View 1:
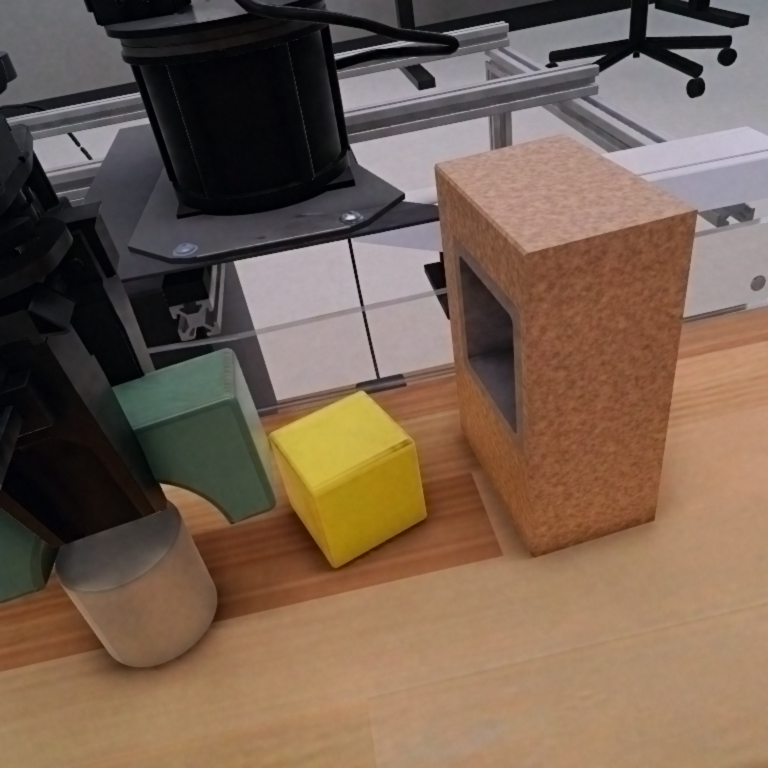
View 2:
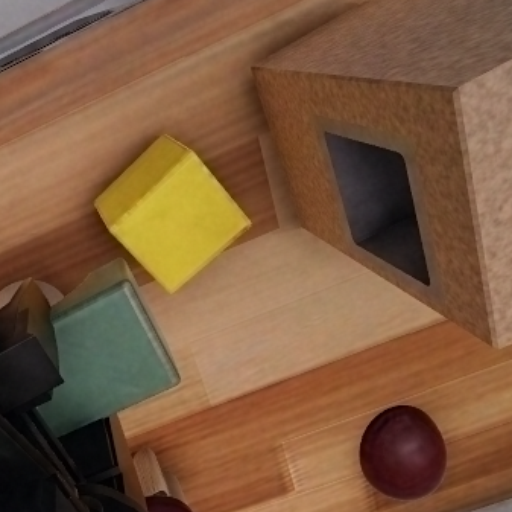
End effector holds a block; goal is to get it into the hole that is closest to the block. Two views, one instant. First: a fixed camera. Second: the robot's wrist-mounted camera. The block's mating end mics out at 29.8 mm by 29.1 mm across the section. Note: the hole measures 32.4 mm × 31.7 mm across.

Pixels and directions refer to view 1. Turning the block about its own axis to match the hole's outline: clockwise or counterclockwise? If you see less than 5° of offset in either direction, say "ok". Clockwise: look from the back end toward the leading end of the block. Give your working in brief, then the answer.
Across its leading end, its midline runs from x=233, y=367 to x=274, y=475
Matched to the hole, that would run from x=234, y=373 to x=273, y=468
So it's rolled about 11° counterclockwise
Answer: Clockwise
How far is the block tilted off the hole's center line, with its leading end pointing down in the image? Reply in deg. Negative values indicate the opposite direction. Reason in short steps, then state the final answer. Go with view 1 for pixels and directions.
Leading end at x=255, y=423
20 mm back along its center line: x=168, y=451
If it were straight, that would be at x=166, y=447
The difference has a component of 4.3 px down in the image
At about 4.5 px/mm, that's 4.3 / 4.5 = 1.0 mm
Its back end leans asin(1.0 / 20) = 3° that way, so its leading end points up in the image
Answer: -3
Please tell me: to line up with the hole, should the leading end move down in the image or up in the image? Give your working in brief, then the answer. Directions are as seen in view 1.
Leading end at x=255, y=423, hole at x=487, y=343
Gap along the axis ≈ 56.3 mm
Pushed straight in, it lands at x=490, y=359
Its miss has a component of 16.8 px down in the image
Scale that way ≈ 4.28 px/mm
Offset = 16.8 / 4.28 = 3.9 mm
Answer: Up
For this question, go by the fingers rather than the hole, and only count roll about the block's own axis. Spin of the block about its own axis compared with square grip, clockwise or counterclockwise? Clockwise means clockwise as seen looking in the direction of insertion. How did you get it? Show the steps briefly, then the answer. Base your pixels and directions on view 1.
Across its leading end, its midline runs from x=233, y=367 to x=274, y=475
Square in the fingers, that would run from x=234, y=372 to x=273, y=470
So it's rolled about 9° counterclockwise
Answer: Counterclockwise
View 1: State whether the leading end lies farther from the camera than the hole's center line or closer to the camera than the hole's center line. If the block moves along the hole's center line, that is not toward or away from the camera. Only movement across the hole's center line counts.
Farther
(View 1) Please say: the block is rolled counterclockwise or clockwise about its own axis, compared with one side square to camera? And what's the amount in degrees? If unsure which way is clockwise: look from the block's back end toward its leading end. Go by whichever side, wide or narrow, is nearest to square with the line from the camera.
26° clockwise
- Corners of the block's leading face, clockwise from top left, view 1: x=232, y=344, x=270, y=445, x=279, y=510, x=235, y=395
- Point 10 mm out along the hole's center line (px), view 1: x=446, y=353
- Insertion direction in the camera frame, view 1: [0.96, -0.26, 0.11]
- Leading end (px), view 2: x=151, y=315
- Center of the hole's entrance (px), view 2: x=374, y=205
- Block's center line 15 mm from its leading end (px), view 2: x=99, y=340
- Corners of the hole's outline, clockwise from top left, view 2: x=322, y=130, x=403, y=153, x=431, y=288, x=353, y=243
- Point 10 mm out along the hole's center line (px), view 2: x=332, y=226
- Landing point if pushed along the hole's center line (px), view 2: x=367, y=207
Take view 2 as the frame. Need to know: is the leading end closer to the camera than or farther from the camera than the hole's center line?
Farther
